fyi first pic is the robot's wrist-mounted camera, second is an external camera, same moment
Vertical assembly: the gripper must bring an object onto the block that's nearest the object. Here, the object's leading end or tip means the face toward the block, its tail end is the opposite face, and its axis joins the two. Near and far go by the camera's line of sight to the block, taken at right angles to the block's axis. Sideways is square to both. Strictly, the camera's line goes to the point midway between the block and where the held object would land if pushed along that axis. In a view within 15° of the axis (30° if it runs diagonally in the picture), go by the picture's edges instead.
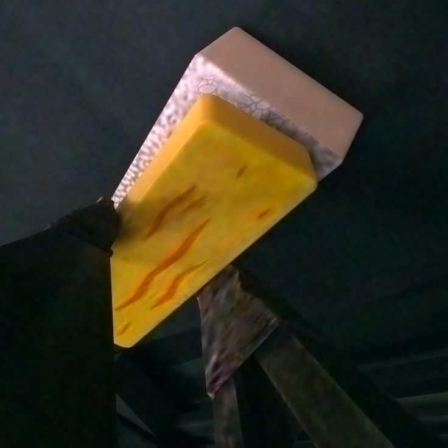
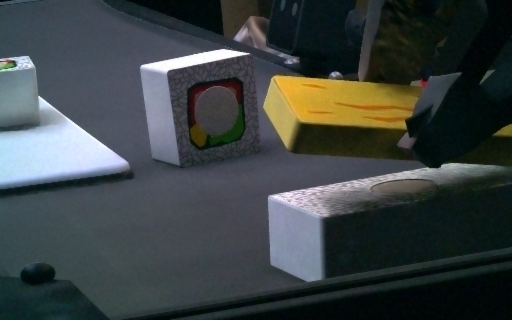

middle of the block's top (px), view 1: (191, 193)
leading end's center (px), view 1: (161, 230)
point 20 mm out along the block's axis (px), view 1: (151, 239)
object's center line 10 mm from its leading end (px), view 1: (157, 262)
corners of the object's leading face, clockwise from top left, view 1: (205, 87), (314, 149), (133, 317), (57, 284)
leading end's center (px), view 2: (395, 137)
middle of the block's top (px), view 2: (403, 186)
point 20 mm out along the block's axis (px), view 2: (398, 118)
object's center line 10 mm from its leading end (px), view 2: (405, 107)
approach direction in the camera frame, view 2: [0.08, 0.98, 0.20]
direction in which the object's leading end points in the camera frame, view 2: [-0.25, 0.83, 0.49]
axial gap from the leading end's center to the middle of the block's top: 14.7 mm
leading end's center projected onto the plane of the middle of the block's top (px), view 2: (398, 187)
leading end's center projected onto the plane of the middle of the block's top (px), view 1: (190, 197)
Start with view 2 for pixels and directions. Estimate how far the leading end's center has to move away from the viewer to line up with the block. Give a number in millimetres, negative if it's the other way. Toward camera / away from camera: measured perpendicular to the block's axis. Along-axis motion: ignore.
0.9
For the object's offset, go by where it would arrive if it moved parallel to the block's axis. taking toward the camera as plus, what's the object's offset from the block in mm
+0.9 mm
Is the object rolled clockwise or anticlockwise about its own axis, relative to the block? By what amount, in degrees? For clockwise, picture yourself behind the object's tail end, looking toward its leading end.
4° clockwise
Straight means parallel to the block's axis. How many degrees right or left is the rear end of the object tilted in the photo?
20° right.
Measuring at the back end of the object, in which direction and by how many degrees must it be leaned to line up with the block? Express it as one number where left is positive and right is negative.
+20°
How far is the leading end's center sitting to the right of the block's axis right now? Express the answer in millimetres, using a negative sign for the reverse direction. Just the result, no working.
-1.3
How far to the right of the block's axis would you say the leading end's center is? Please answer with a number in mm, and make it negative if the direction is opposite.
-1.3
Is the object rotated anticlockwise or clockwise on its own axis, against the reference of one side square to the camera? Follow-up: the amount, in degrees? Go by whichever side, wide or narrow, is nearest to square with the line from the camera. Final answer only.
30° anticlockwise
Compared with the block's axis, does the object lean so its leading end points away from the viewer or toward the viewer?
away
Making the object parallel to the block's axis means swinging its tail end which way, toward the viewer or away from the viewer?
away
